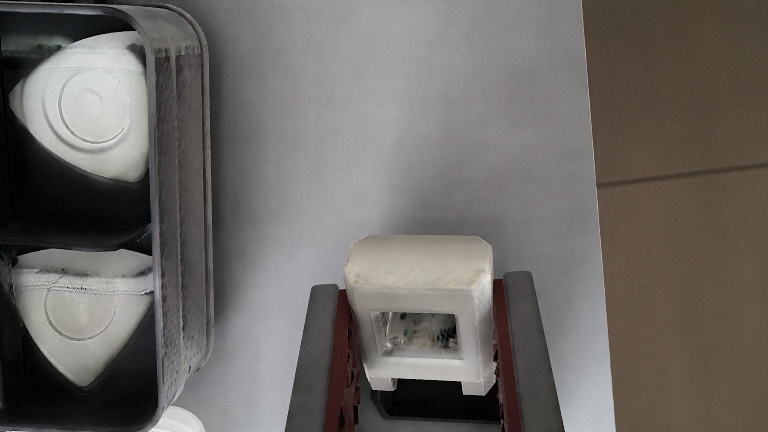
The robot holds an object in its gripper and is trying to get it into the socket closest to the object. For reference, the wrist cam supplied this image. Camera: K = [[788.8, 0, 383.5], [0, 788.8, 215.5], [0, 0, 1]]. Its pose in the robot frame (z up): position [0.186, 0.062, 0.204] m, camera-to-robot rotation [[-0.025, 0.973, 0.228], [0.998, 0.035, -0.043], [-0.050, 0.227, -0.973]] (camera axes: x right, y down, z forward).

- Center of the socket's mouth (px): (444, 386)
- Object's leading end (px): (432, 375)
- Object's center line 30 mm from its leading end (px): (417, 271)
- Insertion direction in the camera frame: [0.00, 0.73, 0.68]
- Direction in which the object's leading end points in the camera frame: [0.13, 0.77, 0.63]
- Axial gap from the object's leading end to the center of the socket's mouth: 4.3 mm
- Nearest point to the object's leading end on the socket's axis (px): (445, 374)
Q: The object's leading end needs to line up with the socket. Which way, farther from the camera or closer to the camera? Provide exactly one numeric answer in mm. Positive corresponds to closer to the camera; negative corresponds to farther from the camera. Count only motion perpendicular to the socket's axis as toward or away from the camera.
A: -0.6
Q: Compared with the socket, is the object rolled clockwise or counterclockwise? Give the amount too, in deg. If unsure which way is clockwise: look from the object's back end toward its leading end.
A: Clockwise, 6°
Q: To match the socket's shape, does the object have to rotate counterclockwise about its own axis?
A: Yes
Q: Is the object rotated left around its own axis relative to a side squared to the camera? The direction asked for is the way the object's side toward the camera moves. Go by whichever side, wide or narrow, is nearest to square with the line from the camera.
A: Yes
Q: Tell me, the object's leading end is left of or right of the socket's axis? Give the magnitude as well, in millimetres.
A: Left, 2.8 mm
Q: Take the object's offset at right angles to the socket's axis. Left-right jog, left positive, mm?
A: -2.8 mm
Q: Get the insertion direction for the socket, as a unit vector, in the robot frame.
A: [0.87, 0.00, -0.49]
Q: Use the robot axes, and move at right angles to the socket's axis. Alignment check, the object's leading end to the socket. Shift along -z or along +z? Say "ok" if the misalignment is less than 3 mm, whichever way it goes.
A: ok
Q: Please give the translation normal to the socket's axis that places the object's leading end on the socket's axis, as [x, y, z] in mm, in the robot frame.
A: [-0.2, 2.8, -0.3]
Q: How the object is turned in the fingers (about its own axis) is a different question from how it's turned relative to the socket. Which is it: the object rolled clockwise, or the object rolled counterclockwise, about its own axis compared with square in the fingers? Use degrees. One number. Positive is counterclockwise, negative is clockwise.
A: -7
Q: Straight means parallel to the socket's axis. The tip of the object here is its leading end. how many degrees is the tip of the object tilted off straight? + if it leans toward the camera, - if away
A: +2°
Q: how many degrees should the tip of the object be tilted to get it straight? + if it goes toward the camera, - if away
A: -2°
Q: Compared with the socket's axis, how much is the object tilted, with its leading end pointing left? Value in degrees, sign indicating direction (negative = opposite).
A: -8
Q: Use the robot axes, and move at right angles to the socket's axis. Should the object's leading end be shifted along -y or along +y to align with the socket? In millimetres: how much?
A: +y, 2.8 mm
